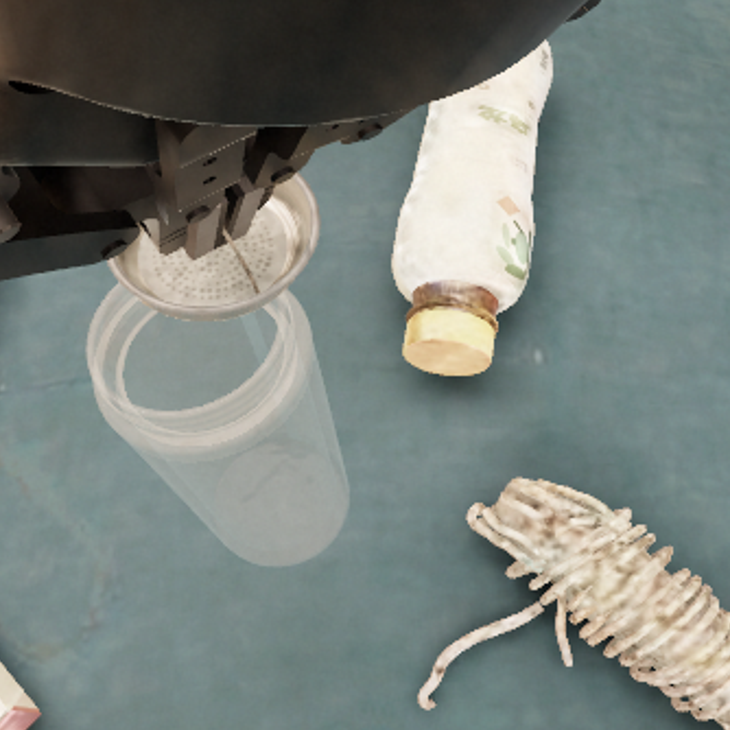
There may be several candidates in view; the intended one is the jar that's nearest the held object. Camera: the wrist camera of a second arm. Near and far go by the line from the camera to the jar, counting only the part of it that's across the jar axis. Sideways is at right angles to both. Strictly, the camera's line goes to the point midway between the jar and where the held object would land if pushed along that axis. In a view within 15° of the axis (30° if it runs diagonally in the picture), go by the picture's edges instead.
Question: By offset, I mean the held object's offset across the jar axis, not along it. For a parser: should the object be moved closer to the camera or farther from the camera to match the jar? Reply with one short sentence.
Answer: It should be moved closer to the camera.
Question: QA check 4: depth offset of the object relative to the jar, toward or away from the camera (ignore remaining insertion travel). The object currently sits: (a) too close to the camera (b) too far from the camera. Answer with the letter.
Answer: b
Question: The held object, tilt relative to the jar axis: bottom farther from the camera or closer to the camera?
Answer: Farther
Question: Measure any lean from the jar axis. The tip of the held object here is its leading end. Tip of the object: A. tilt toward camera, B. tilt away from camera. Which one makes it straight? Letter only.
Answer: A
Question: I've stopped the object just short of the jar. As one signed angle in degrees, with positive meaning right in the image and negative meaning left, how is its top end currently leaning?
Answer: 8°
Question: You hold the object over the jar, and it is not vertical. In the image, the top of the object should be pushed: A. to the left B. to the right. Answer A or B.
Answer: A
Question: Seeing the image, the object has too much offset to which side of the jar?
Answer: The right
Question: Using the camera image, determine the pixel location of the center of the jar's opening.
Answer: (183, 327)
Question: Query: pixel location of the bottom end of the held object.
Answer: (212, 250)
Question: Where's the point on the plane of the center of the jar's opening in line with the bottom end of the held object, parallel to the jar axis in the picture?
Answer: (232, 297)
